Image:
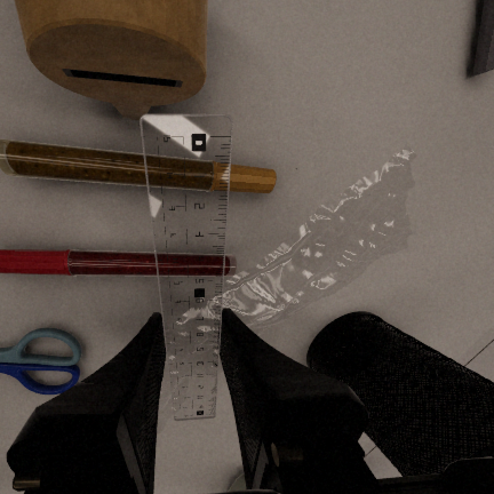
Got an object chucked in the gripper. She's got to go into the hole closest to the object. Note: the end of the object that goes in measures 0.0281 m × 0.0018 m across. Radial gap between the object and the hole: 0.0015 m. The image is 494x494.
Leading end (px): [186, 114]
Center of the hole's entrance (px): [125, 78]
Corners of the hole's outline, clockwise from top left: [68, 69], [176, 80], [175, 86], [74, 76]
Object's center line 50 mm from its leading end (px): [190, 268]
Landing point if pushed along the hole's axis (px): [186, 65]
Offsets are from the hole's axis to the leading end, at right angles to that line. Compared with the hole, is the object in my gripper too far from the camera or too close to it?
It's too close to the camera.
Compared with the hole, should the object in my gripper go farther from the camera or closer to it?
It should go farther from the camera.
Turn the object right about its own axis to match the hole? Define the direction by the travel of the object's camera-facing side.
Yes
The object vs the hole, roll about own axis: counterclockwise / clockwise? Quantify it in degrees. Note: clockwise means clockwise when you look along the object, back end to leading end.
Counterclockwise, 7°
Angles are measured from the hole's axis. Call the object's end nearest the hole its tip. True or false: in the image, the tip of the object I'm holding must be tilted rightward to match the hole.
True
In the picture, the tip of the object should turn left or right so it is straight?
right
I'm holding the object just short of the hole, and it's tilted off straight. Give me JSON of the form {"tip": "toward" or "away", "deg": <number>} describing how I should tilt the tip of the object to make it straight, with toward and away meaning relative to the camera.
{"tip": "away", "deg": 5}
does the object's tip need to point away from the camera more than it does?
yes
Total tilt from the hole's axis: 5°
